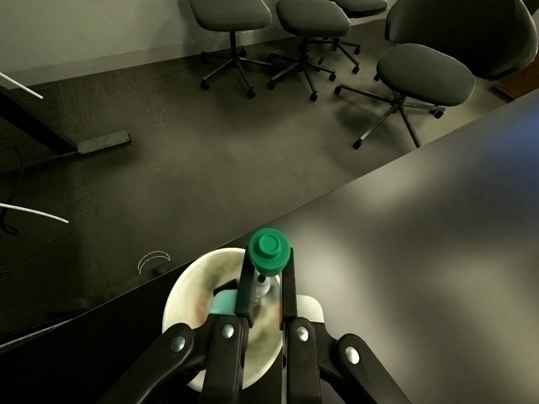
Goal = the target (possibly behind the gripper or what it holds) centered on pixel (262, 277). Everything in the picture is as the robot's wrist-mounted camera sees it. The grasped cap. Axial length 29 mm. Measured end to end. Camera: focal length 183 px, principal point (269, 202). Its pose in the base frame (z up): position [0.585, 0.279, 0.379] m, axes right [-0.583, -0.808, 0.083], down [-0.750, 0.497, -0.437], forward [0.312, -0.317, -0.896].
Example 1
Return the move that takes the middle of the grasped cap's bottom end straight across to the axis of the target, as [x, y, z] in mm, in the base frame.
[-3.9, 5.4, 0.0]

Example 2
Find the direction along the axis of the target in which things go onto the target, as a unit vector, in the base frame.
[0.00, 0.00, -1.00]

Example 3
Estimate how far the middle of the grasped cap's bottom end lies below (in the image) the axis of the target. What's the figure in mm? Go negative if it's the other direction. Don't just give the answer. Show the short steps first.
Leading end at (268, 261), target at (262, 277)
Gap along the axis ≈ 26.6 mm
Pushed straight on, it lands at (265, 266)
Its miss has a component of 10.1 px up in the image
Scale that way ≈ 1.6 px/mm
Offset = 10.1 / 1.6 = 6.3 mm
So: -6.3

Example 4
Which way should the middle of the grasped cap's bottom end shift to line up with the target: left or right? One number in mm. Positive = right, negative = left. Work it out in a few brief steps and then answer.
Leading end at (268, 261), target at (262, 277)
Gap along the axis ≈ 26.6 mm
Pushed straight on, it lands at (265, 266)
Its miss has a component of 3.2 px right
Scale that way ≈ 1.5 px/mm
Offset = 3.2 / 1.5 = 2.1 mm
So: -2.1

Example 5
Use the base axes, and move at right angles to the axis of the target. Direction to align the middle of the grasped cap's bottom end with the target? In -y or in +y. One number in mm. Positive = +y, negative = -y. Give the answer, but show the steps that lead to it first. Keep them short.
Move right ≈ -2.1 mm, along [-0.59, -0.81, 0.00]
Move down in the image ≈ 6.3 mm, along [-0.81, 0.59, 0.00]
y: -2.1 × -0.81 + 6.3 × 0.59 = 5.4 mm
So: 5.4

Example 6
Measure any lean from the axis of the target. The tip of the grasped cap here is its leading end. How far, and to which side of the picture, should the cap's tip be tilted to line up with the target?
4° to the left

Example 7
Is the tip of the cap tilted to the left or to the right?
The tip is tilted to the right.

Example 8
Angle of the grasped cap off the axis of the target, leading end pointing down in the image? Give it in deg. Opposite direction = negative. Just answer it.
7

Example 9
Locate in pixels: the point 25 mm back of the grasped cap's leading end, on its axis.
(269, 244)

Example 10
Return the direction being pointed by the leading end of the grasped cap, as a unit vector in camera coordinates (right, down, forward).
[-0.01, 0.55, 0.83]

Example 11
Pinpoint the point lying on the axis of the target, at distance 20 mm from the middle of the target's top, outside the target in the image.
(264, 274)

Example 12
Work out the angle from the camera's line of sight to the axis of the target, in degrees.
5°
